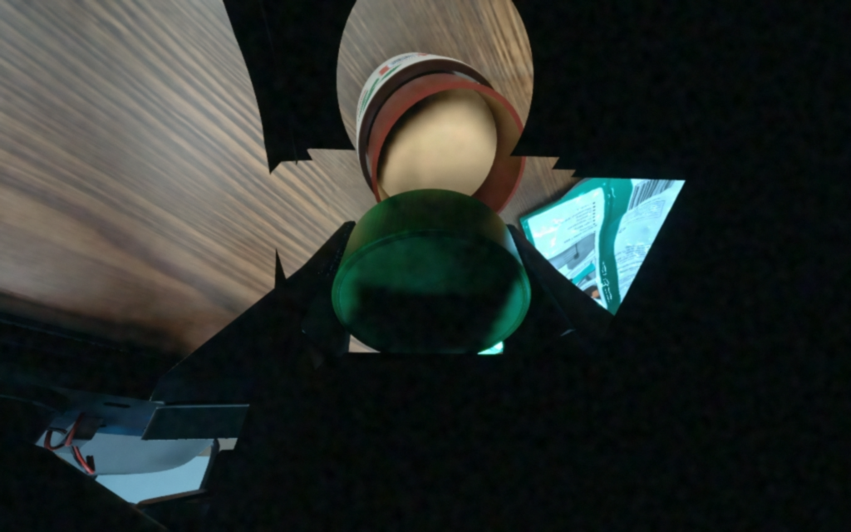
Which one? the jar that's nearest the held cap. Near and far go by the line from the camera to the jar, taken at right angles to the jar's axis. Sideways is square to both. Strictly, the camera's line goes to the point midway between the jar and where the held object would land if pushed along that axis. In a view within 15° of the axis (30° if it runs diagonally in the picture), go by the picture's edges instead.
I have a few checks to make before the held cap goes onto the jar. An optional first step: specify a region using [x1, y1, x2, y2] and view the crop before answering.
[120, 0, 570, 450]
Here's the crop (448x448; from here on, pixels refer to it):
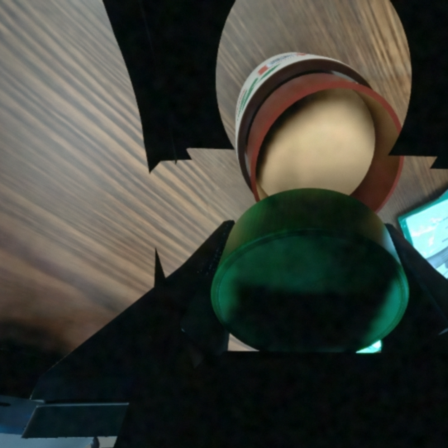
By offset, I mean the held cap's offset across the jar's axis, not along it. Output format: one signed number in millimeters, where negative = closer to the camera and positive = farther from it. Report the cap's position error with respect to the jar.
25
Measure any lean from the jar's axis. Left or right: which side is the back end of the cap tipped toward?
Left
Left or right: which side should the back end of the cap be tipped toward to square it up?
Right
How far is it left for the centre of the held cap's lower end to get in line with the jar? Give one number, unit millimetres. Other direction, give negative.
-23
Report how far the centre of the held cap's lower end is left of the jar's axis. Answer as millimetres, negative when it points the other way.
23
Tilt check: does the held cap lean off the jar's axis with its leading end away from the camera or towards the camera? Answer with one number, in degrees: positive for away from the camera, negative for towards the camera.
7
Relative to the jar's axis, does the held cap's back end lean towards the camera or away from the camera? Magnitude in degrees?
7° towards
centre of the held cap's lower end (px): x=308, y=265
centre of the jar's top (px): x=330, y=177
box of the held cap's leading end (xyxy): [226, 187, 392, 316]
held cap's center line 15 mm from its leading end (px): x=309, y=291
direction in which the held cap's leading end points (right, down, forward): [0.01, -0.65, 0.76]
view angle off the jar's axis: 29°
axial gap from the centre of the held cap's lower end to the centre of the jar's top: 13 mm
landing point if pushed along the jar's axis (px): x=302, y=247
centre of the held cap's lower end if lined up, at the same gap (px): x=340, y=192
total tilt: 13°
